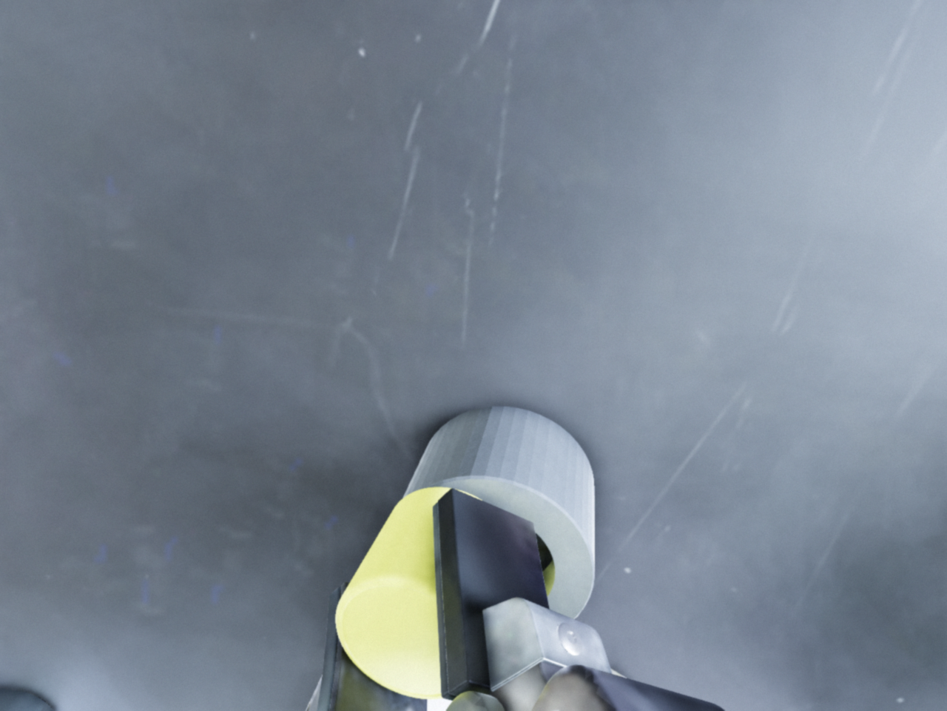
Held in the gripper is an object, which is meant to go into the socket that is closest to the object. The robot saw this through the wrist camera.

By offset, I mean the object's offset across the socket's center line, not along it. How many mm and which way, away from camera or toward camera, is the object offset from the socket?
5.1 mm toward the camera.
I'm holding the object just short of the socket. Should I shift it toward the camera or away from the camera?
I should shift it away from the camera.
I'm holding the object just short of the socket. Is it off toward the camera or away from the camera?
It's off toward the camera.
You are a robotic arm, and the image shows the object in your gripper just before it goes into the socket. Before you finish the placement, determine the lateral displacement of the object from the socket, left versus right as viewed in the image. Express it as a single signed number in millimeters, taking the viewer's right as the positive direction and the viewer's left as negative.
-9.6 mm
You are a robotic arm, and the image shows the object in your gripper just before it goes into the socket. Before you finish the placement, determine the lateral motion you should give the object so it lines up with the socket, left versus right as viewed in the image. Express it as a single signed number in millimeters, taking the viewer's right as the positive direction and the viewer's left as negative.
+9.6 mm
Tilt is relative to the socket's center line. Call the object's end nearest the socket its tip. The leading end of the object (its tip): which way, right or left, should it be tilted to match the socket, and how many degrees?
Left, 4°
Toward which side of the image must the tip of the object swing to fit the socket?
Left
